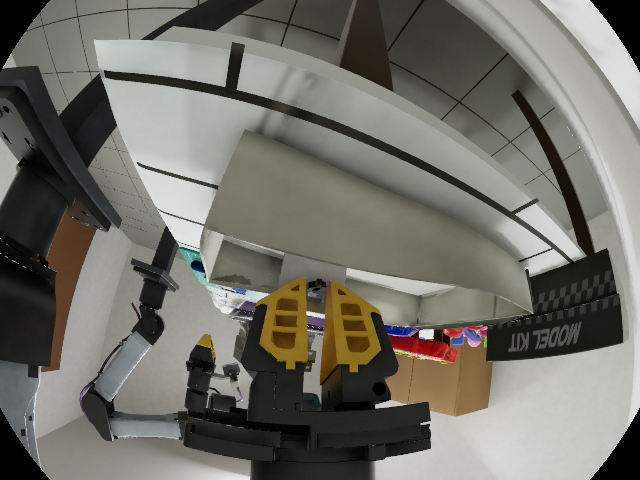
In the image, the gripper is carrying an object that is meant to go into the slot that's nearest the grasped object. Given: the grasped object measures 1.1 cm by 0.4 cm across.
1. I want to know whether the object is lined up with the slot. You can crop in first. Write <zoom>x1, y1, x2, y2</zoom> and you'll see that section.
<zoom>270, 260, 370, 360</zoom>
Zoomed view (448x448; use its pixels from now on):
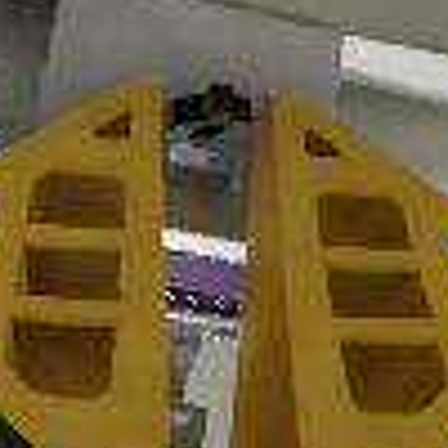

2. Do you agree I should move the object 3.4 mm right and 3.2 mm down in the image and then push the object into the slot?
No. Turn the object 13° clockwise, as seen from its rear end. Then make that move, and guide it straight in.

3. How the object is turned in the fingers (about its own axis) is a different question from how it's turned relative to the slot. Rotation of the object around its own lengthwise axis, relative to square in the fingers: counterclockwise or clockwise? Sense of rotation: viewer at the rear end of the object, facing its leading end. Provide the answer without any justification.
Counterclockwise

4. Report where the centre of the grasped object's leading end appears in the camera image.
(194, 135)

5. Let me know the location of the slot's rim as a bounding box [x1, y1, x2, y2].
[165, 143, 248, 191]

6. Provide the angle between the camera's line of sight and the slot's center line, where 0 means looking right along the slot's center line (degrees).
14°

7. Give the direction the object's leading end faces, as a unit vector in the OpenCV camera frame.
[-0.18, 0.40, 0.90]

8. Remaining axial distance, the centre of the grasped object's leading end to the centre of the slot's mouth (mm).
Unclear when looking along the axis: about 0 to 14 mm. A look from the side would help.

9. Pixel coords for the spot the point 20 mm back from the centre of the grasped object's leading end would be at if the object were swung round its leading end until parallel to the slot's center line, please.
(216, 105)

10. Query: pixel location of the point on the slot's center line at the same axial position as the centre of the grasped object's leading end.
(216, 157)

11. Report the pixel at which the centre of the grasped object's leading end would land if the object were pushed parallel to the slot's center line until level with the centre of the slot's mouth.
(185, 147)

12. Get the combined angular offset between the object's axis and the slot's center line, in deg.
1°
